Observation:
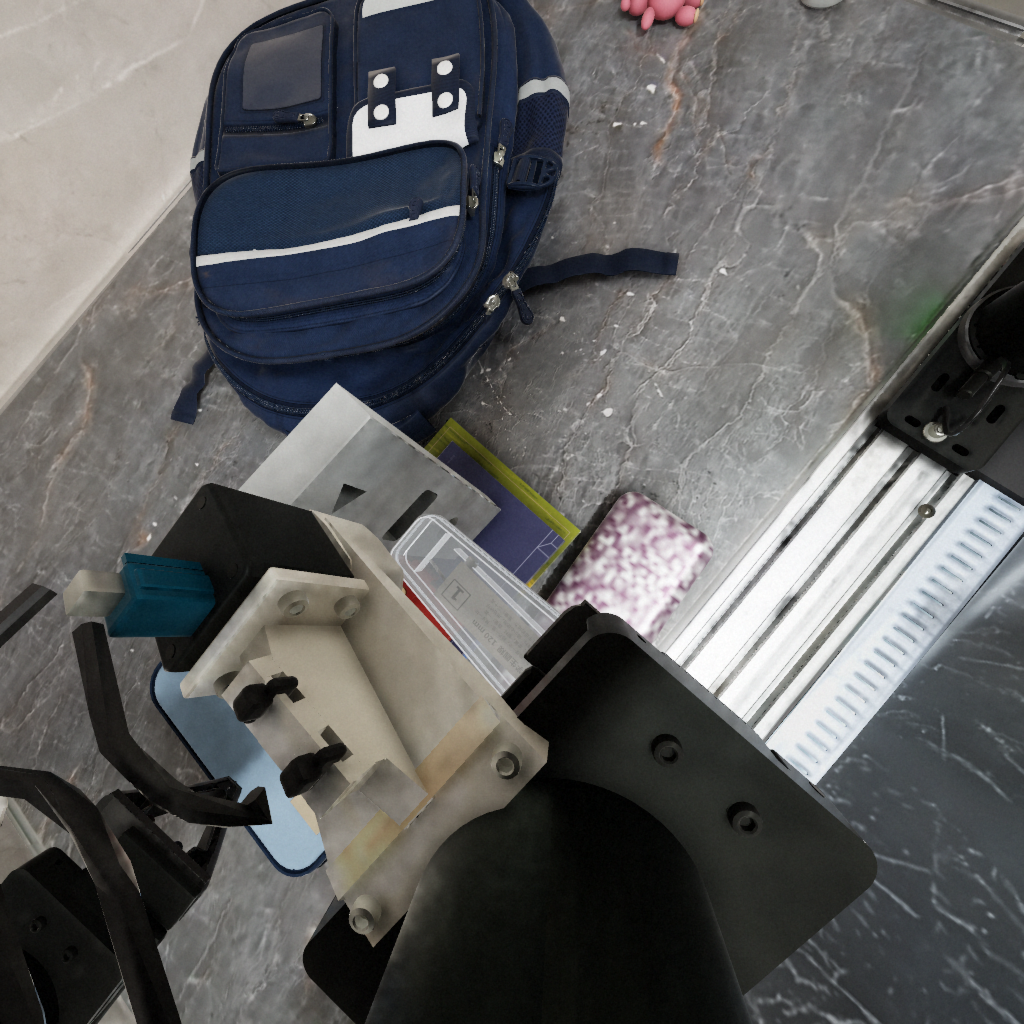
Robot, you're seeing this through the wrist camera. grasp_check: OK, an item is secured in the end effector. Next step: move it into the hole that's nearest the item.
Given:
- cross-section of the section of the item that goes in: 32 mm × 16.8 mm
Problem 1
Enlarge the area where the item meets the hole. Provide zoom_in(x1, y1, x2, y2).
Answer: zoom_in(260, 400, 560, 700)
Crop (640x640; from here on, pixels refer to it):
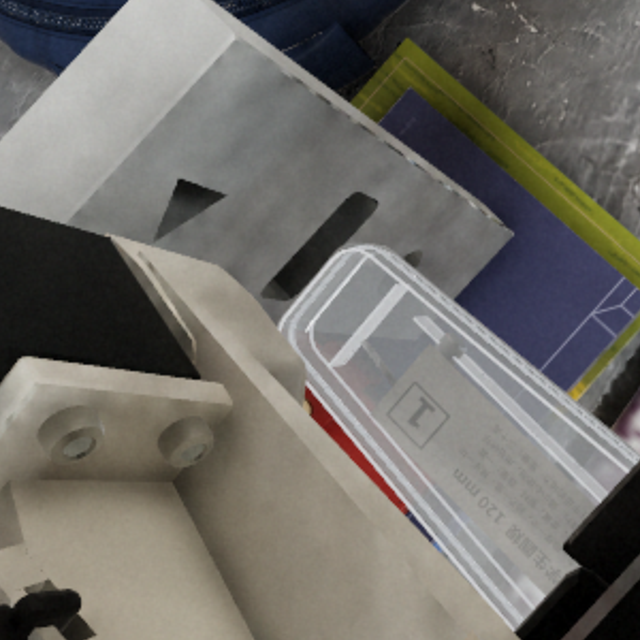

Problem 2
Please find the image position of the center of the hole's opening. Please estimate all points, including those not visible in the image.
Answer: (321,247)

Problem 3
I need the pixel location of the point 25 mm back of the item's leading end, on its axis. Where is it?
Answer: (398,361)

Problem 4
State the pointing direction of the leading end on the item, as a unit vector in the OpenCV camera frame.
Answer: [-0.72, -0.66, 0.22]

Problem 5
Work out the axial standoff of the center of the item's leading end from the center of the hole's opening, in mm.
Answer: 10.7

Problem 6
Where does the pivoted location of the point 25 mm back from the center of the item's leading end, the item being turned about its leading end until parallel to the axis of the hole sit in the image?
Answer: (396,363)

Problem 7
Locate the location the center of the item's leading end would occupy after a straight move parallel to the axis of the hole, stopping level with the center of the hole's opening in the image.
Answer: (289,251)

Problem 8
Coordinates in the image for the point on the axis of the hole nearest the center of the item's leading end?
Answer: (351,278)

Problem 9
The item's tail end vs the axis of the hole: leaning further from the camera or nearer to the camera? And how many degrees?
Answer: 0.2° nearer

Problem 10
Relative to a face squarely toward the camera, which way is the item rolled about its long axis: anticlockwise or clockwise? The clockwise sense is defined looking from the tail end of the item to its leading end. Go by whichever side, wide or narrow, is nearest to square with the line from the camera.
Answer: Anticlockwise

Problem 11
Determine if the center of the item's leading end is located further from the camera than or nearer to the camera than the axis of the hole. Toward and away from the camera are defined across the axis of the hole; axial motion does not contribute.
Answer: Nearer

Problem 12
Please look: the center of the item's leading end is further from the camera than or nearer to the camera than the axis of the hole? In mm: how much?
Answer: 11.3 mm nearer

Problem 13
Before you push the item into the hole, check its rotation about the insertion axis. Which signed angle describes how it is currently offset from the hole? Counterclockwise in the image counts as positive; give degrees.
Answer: +6.6°

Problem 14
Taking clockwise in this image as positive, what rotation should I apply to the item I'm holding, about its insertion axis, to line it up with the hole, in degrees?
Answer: +6.6°
